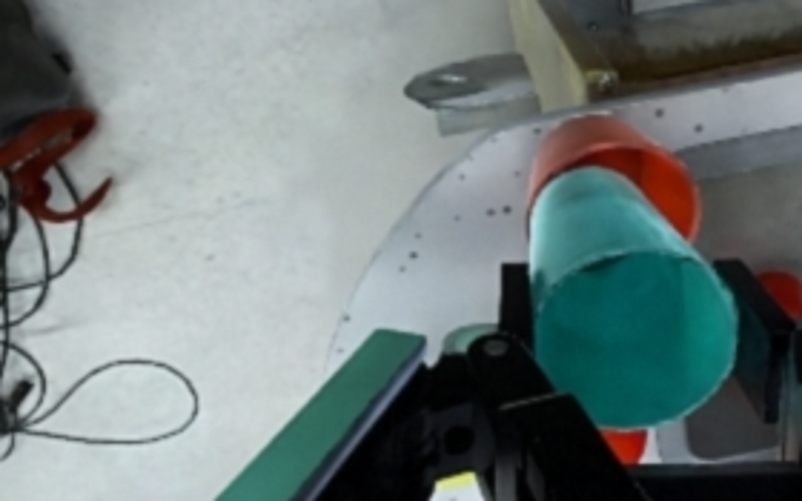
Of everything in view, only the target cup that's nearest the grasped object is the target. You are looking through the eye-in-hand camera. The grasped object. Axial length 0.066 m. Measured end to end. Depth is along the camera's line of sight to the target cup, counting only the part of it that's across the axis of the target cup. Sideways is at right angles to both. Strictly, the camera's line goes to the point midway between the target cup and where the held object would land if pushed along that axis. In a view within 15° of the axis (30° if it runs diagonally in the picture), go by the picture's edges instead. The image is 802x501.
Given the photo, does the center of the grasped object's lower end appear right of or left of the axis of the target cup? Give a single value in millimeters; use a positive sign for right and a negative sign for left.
-7.5
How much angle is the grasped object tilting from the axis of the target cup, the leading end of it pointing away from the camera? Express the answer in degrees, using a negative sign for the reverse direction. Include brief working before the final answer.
If it were straight, the grasped object would be seen about 32° from end-on
It's seen about 27° from end-on
Its back end leans 32 - 27 = 5° towards the camera, so its leading end points away from the camera
Answer: 5
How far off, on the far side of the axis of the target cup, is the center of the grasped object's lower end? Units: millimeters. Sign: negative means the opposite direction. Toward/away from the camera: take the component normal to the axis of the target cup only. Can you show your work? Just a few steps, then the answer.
Leading end at (588, 220), target cup at (614, 222)
Gap along the axis ≈ 5.1 mm
Pushed straight in, it lands at (585, 212)
Its miss has a component of 20.7 px towards the camera
Scale that way ≈ 2.61 px/mm
Offset = 20.7 / 2.61 = 7.9 mm
Answer: -7.9
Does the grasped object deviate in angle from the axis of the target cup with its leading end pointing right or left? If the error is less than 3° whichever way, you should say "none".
none
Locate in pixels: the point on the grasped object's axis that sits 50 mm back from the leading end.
(619, 305)
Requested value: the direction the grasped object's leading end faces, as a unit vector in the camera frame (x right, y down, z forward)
[-0.05, -0.33, 0.94]
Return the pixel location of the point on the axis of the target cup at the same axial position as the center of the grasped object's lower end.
(618, 230)
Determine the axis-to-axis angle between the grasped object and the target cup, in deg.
5°
